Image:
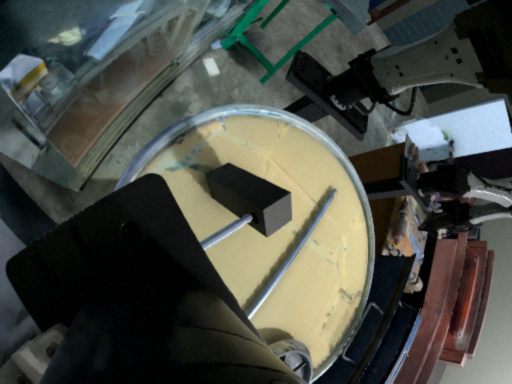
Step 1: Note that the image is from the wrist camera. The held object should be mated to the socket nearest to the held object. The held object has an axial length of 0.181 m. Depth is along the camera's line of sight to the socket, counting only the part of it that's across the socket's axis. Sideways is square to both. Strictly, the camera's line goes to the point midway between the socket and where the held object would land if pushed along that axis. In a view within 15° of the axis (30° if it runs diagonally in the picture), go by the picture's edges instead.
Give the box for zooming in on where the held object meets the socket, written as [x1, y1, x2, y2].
[200, 160, 300, 260]
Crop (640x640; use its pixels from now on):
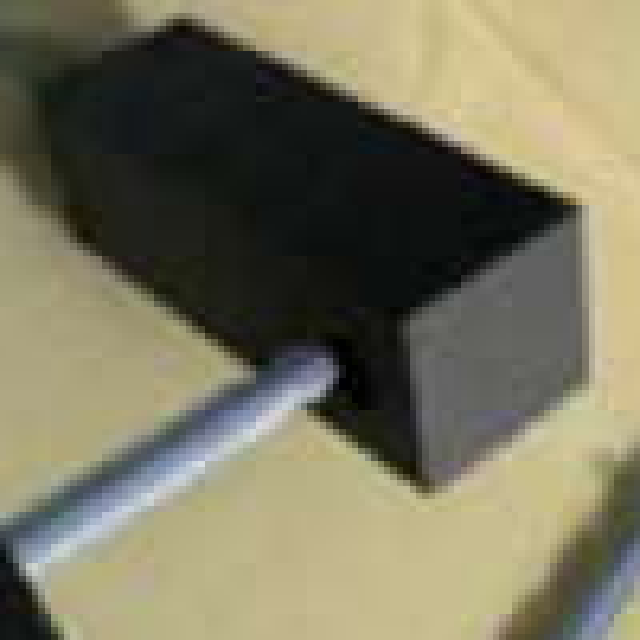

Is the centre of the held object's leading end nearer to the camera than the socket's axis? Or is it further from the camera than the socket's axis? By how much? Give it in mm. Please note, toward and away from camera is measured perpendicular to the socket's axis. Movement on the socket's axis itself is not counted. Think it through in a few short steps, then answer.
Leading end at [324, 360], socket at [346, 369]
Gap along the axis ≈ 3.1 mm
Pushed straight in, it lands at [344, 348]
Its miss has a component of 9.4 px nearer to the camera
Scale that way ≈ 3.58 px/mm
Offset = 9.4 / 3.58 = 2.6 mm
=> Nearer, 2.6 mm

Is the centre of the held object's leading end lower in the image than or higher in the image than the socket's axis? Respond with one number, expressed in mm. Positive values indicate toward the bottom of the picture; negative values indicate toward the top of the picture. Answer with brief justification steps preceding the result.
Leading end at [324, 360], socket at [346, 369]
Gap along the axis ≈ 3.1 mm
Pushed straight in, it lands at [344, 348]
Its miss has a component of 19.1 px toward the top of the picture
Scale that way ≈ 8.22 px/mm
Offset = 19.1 / 8.22 = 2.3 mm
=> -2.3

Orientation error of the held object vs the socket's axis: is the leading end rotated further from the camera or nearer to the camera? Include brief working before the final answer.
If it were straight, the held object would be seen about 65° from end-on
It's seen about 72° from end-on
Its back end leans 72 - 65 = 7° further from the camera, so its leading end points nearer to the camera
=> Nearer
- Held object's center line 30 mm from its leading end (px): [114, 492]
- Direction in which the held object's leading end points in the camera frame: [0.79, -0.47, 0.39]
